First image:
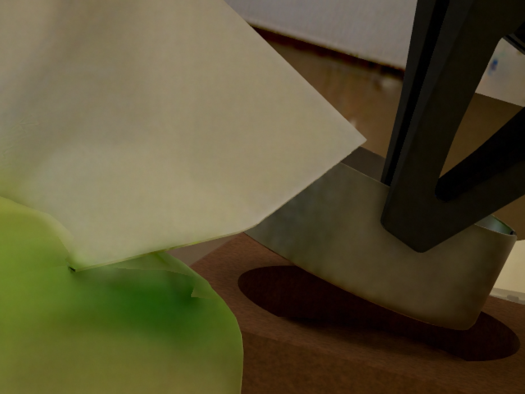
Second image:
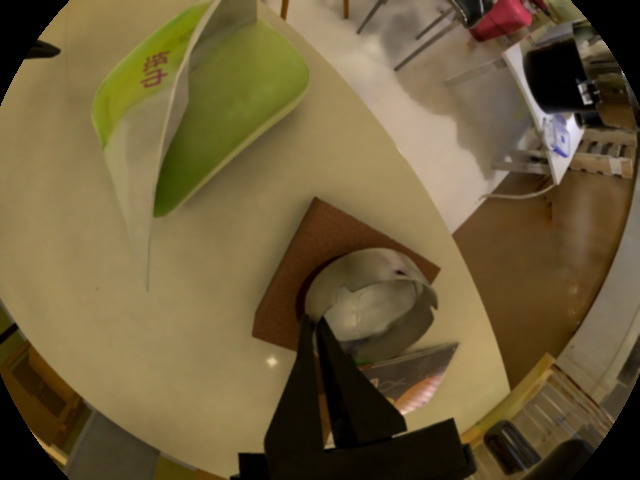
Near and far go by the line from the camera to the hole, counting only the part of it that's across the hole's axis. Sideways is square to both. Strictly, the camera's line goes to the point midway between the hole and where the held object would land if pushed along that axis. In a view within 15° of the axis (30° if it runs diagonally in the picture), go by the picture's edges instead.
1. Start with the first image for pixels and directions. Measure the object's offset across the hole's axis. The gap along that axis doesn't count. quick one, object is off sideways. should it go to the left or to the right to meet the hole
to the right

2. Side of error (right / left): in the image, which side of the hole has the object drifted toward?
Left

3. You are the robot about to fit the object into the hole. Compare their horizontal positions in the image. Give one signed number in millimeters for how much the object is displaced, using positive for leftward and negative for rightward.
+13 mm

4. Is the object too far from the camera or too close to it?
Too far from the camera, by 1 mm.

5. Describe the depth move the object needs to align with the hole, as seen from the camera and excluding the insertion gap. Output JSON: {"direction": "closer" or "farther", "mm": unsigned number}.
{"direction": "closer", "mm": 1}

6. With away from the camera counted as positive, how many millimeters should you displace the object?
-1 mm

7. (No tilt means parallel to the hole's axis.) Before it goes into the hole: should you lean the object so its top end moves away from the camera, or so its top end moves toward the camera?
toward

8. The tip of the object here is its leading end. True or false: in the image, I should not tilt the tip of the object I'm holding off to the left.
True

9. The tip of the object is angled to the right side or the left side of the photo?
It is angled to the left side.
